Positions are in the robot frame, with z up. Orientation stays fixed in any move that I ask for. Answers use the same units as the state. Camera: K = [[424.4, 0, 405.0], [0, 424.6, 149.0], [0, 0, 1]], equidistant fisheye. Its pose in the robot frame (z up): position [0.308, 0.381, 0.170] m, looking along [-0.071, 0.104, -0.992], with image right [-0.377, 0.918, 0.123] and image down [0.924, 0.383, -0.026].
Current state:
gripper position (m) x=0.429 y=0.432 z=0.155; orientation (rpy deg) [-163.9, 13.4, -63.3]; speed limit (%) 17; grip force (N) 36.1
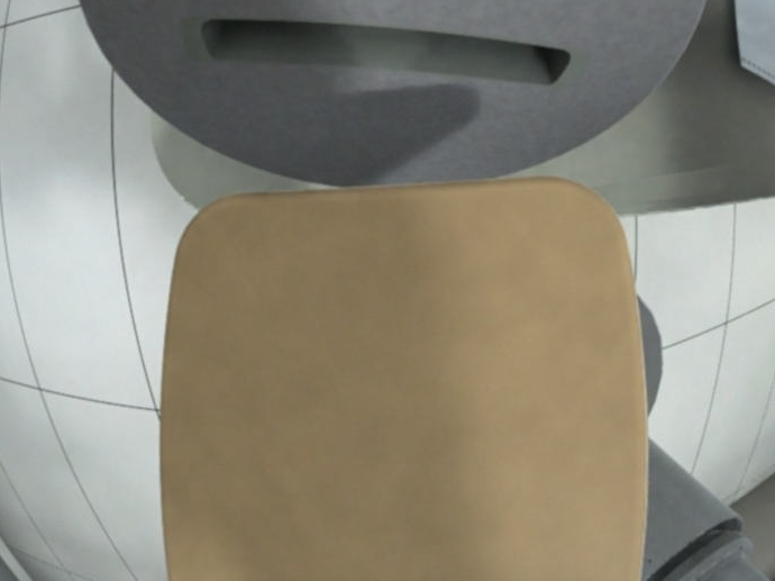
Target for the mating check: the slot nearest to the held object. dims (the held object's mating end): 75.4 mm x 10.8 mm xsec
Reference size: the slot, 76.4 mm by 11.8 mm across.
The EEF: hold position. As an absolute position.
x=0.429 y=0.432 z=0.155
